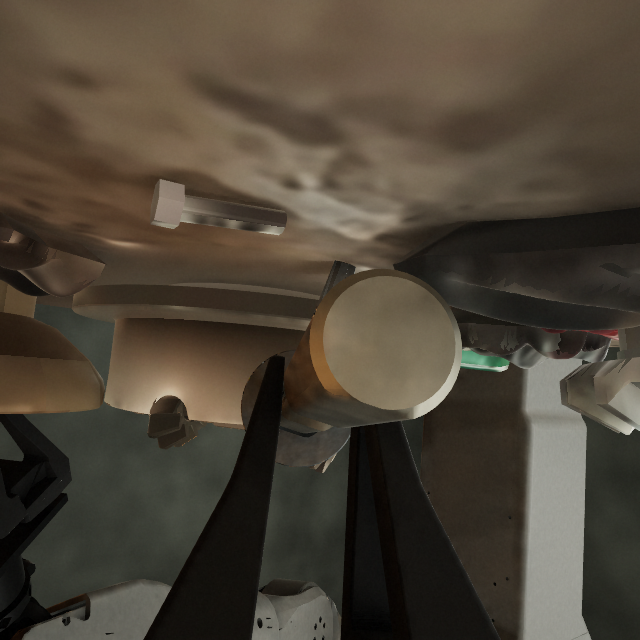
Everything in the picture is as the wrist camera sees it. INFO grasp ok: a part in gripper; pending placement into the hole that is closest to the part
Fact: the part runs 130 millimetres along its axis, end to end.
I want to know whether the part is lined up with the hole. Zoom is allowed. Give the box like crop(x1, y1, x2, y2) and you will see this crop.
crop(200, 330, 350, 480)
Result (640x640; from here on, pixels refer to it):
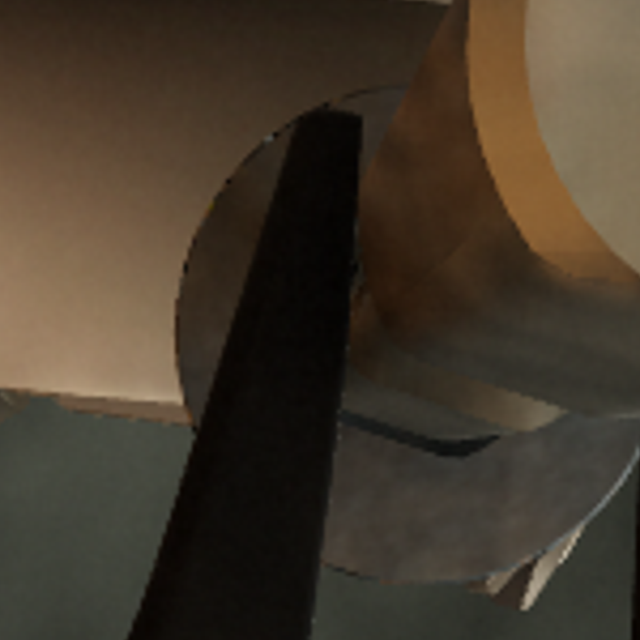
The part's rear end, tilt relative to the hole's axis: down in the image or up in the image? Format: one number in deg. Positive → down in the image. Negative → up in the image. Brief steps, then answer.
Leading end at (414, 329)
50 mm back along its center line: (483, 280)
If it were straight, that would be at (353, 374)
The difference has a component of 92.8 px up in the image
At about 15.69 px/mm, that's 92.8 / 15.69 = 5.9 mm
Its rear end leans asin(5.9 / 50) = 7° that way, so its leading end points down in the image
=> -7
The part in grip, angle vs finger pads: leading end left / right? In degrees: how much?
0 degrees
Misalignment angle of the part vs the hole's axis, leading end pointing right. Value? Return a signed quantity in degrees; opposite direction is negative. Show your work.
Leading end at (414, 329)
50 mm back along its center line: (483, 280)
If it were straight, that would be at (353, 374)
The difference has a component of 128.2 px right
At about 15.46 px/mm, that's 128.2 / 15.46 = 8.3 mm
Its rear end leans asin(8.3 / 50) = 10° that way, so its leading end points left
=> -10
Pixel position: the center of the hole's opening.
(421, 331)
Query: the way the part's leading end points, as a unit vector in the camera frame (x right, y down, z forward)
[-0.13, 0.23, 0.96]
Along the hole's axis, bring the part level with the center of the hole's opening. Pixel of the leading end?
(416, 328)
